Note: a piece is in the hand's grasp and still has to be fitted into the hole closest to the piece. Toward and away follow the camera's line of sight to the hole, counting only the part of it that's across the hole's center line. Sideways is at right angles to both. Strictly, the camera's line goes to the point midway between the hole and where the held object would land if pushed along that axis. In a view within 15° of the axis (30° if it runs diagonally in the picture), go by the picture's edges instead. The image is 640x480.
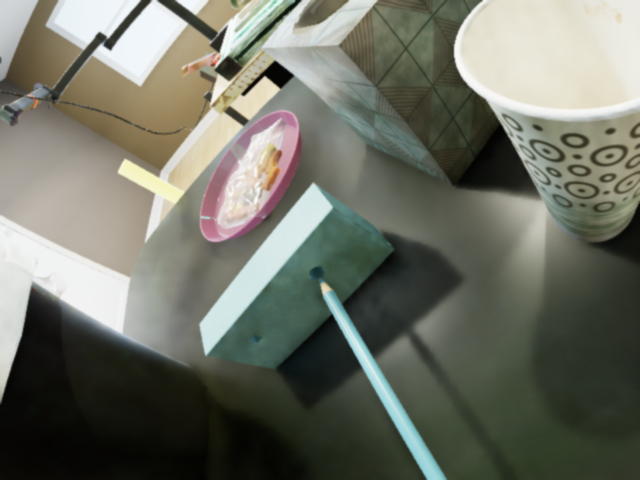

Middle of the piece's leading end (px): (319, 278)
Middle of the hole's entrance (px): (316, 273)
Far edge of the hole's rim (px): (319, 278)
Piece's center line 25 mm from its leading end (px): (336, 308)
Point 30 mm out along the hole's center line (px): (336, 307)
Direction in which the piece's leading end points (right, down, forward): [-0.37, -0.58, 0.73]
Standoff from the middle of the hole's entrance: 7.5 mm
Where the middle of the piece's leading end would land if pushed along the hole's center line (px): (315, 270)
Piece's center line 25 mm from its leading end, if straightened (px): (336, 308)
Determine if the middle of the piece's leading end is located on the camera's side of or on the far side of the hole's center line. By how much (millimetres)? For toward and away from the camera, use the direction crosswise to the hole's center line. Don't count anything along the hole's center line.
2.8 mm to the camera's side
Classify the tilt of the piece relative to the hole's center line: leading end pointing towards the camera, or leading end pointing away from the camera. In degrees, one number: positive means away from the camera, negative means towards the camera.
0
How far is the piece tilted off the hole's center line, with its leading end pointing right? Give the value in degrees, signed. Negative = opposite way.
0
